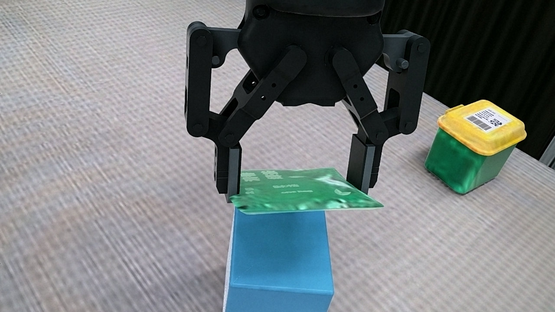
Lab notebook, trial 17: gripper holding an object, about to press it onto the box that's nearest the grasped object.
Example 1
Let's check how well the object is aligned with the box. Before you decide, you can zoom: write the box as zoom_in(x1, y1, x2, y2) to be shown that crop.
zoom_in(220, 62, 470, 312)
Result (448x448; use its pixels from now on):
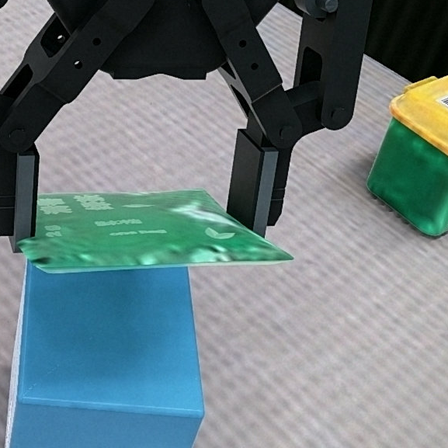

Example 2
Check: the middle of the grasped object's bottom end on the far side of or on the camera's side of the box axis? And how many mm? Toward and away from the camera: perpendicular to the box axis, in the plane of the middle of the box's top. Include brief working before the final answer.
Leading end at (127, 231), box at (110, 321)
Gap along the axis ≈ 45.3 mm
Pushed straight on, it lands at (108, 313)
Its miss has a component of 7.1 px away from the camera
Scale that way ≈ 1.9 px/mm
Offset = 7.1 / 1.9 = 3.7 mm
Answer: far side, 3.7 mm

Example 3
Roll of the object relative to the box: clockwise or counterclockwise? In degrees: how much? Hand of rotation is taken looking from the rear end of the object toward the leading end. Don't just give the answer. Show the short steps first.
Across its leading end, its midline runs from (13, 235) to (236, 227)
Matched to the box, that would run from (12, 230) to (241, 232)
So it's rolled about 8° counterclockwise
Answer: counterclockwise, 8°

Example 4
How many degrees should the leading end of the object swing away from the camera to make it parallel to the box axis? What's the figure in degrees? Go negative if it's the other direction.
26

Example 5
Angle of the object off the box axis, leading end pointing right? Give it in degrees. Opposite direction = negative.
11

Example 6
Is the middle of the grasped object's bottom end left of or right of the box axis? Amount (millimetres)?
left, 1.5 mm

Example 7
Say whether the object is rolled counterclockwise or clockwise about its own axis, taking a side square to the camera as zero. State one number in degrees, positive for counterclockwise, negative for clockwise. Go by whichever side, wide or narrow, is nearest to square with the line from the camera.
14

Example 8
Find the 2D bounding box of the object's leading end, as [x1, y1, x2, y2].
[0, 197, 287, 277]

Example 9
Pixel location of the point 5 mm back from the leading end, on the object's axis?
(128, 217)

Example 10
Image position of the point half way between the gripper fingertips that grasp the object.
(134, 243)

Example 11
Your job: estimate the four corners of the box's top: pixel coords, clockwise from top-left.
(28, 241), (187, 257), (206, 415), (17, 400)

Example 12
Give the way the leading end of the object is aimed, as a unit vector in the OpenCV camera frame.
[-0.02, 0.98, 0.20]

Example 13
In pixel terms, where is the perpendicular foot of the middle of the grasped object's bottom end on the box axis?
(130, 238)

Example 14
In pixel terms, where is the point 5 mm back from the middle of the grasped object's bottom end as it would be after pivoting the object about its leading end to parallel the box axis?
(130, 221)
